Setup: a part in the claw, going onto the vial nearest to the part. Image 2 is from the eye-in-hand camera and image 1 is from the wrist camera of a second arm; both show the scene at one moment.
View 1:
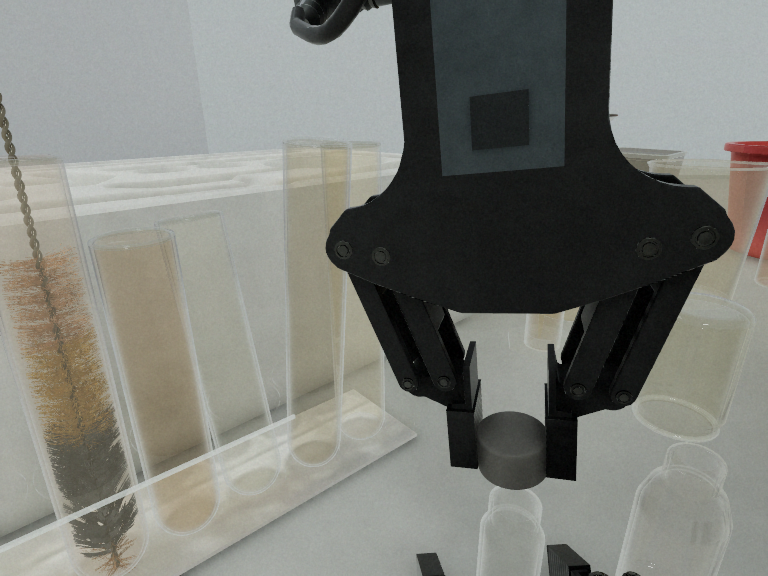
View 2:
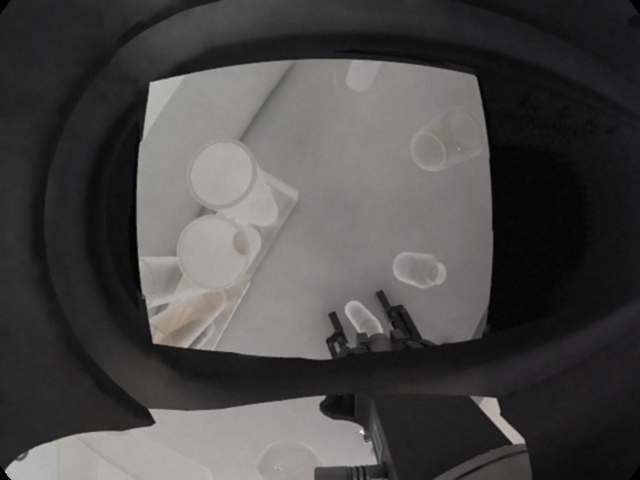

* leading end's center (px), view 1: x=512, y=464
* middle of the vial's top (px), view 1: x=515, y=498
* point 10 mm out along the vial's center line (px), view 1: x=518, y=473
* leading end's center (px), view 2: x=377, y=344
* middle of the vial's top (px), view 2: x=374, y=333
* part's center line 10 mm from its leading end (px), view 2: x=380, y=349
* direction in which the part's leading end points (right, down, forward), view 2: [0.00, -0.06, 1.00]
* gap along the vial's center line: 15.7 mm
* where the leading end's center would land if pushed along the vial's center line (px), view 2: x=371, y=337
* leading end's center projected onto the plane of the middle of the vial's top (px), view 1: x=508, y=505
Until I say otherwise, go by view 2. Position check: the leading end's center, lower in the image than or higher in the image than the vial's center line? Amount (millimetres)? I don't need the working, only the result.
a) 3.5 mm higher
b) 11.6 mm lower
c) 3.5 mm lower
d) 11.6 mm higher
c
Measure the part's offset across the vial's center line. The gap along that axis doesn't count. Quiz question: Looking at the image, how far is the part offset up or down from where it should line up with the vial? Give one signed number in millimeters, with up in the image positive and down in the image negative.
-3.5 mm
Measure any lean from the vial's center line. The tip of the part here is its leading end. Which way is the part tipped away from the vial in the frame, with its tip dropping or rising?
rising
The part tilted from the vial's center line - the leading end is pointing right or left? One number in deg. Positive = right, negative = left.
5
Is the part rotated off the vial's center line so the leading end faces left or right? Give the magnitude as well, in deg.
5 degrees right
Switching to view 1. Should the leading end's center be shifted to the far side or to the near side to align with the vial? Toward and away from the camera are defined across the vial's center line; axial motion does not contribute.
far side
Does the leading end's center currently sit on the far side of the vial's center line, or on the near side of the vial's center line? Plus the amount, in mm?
3.5 mm to the near side
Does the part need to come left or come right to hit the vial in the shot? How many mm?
Right, 1.9 mm
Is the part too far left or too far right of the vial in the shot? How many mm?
Left, 1.9 mm
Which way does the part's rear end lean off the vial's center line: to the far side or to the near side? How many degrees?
3 degrees to the near side
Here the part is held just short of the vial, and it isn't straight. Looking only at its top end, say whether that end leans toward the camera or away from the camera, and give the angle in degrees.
Toward the camera, 3°
